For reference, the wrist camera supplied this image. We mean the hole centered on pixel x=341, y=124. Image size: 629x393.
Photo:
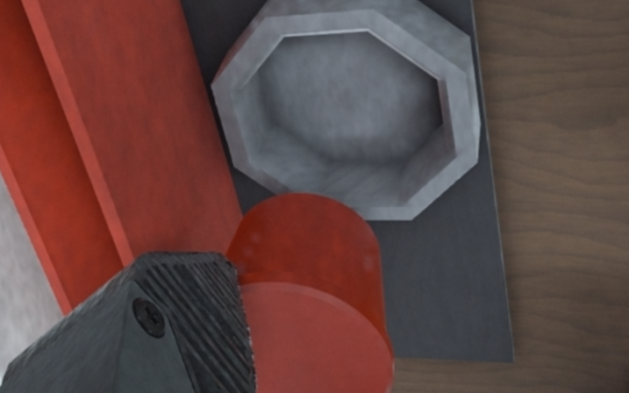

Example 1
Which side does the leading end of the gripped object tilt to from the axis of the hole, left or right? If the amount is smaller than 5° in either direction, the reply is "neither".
neither
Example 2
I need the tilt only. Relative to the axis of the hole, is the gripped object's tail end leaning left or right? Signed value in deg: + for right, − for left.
3.6
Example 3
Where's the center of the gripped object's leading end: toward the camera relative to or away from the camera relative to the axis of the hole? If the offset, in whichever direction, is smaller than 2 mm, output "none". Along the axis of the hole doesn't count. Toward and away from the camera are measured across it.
away
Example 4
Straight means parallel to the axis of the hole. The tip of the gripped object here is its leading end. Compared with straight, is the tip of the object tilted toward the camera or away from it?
The tip is tilted 5.7° away from the camera.
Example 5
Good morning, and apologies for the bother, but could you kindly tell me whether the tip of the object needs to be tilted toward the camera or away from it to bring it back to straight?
Toward
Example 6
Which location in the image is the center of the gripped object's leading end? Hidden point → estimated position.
(306, 251)
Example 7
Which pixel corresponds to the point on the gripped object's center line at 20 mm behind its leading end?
(294, 316)
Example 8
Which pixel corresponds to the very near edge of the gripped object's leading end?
(322, 194)
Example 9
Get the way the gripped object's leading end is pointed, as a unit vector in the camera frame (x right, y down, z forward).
[0.19, -0.46, 0.87]
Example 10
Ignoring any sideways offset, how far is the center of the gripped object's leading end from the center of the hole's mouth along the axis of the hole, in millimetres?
11.3 mm
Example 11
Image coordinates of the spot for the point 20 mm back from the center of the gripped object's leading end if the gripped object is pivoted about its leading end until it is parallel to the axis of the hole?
(286, 320)
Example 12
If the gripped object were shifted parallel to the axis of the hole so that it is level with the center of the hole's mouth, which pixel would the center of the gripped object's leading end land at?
(316, 217)
